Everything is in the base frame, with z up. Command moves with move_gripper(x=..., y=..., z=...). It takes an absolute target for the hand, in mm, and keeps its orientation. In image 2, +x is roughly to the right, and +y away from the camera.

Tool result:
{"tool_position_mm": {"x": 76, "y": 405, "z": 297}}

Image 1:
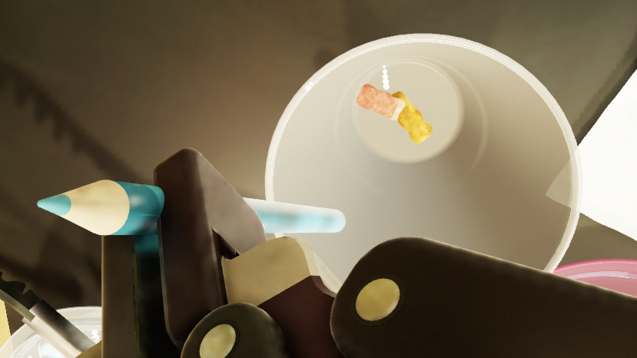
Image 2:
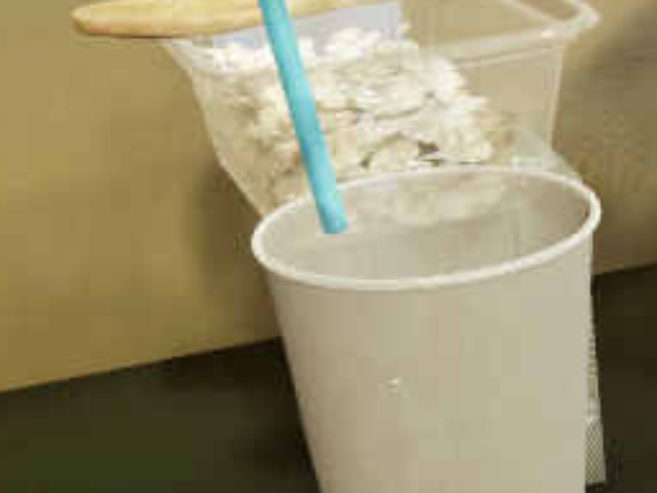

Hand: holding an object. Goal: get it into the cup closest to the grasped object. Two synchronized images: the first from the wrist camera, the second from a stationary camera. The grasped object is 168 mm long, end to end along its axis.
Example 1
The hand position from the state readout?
{"x": 76, "y": 405, "z": 297}

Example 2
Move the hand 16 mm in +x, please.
move_gripper(x=92, y=405, z=297)
